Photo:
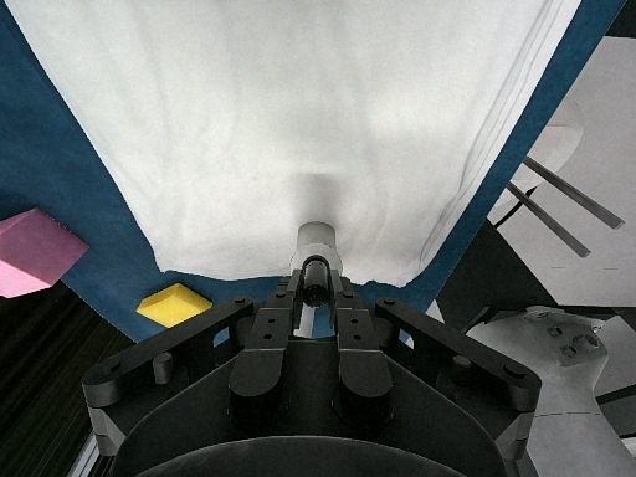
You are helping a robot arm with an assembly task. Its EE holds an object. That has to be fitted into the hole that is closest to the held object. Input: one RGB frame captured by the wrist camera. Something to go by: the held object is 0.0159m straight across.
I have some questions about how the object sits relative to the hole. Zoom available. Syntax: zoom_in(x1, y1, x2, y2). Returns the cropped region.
zoom_in(270, 210, 400, 340)
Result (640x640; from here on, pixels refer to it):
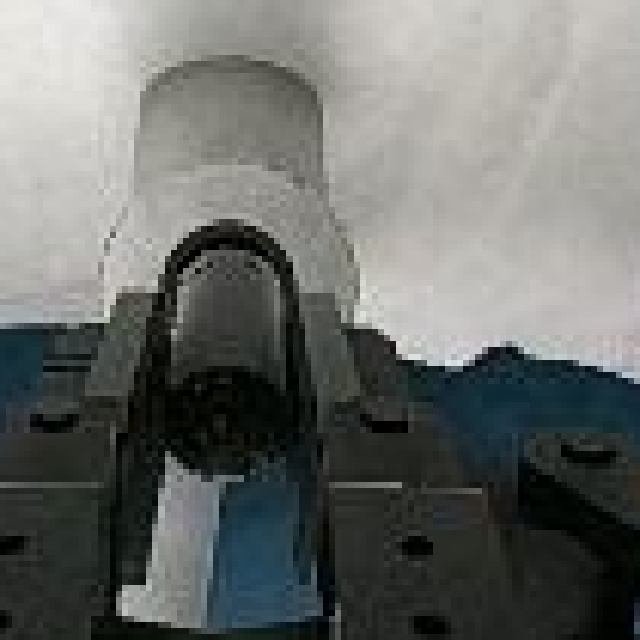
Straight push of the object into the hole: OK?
Not yet. Tilt the object's back end 11° up in the image, pivoting on its leading end. Shift the object 0.2 cm down in the image. Then guide it straight in.
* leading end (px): (229, 297)
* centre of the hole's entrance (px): (228, 289)
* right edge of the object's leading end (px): (281, 297)
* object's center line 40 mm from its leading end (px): (226, 413)
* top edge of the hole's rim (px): (228, 234)
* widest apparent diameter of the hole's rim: 110 px
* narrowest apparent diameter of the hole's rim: 108 px
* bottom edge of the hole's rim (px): (228, 344)
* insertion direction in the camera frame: [-0.01, -0.02, 1.00]
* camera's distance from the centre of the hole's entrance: 20.4 cm
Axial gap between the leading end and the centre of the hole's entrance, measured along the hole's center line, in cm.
Hard to tell when looking along the axis: about 2 to 4.1 cm. A side view would help.
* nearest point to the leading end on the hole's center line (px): (228, 313)
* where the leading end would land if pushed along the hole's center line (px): (229, 275)
